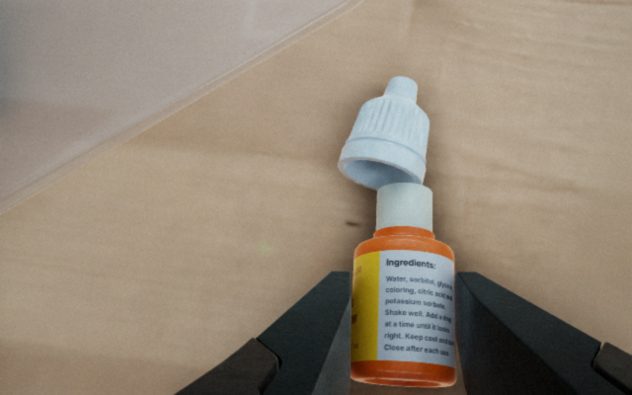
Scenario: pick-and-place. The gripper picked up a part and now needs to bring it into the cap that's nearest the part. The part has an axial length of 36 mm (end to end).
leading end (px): [404, 193]
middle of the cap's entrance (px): [379, 176]
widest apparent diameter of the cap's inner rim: 73 px
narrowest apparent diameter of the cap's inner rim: 26 px
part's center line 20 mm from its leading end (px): [403, 293]
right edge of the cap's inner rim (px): [415, 185]
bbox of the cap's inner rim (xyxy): [344, 160, 415, 191]
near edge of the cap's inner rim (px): [381, 162]
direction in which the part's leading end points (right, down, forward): [0.07, -0.93, 0.36]
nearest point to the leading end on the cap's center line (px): [377, 184]
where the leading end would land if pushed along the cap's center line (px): [406, 185]
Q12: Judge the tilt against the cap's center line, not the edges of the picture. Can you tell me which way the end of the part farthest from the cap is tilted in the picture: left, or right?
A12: Right
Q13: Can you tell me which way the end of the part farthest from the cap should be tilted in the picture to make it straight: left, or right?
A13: Left
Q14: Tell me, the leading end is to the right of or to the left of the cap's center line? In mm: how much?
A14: right, 5.6 mm
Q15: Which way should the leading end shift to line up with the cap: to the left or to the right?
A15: left
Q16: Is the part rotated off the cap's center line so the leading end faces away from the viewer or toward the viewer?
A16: away
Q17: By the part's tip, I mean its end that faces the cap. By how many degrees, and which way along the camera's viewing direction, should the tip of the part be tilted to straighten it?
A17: 3° toward the camera
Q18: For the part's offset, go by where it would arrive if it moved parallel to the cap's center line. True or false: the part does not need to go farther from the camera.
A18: True
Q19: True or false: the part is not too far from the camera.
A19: False
